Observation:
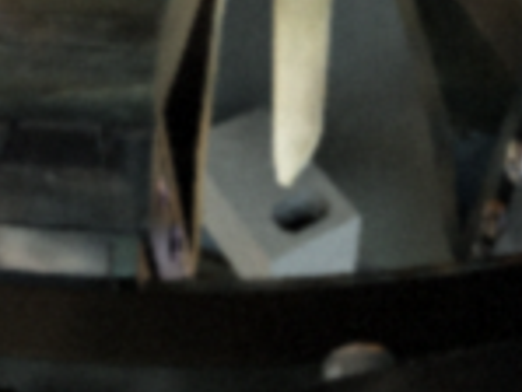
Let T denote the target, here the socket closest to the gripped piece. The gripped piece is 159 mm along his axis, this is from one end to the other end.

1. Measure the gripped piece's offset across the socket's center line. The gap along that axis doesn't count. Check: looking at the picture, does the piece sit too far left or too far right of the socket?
Too far left
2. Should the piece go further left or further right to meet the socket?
right
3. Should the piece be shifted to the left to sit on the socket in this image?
No
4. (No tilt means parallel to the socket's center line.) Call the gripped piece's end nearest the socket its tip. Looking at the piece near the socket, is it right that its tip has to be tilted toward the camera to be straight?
Yes
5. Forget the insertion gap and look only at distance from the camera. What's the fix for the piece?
Move it toward the camera.
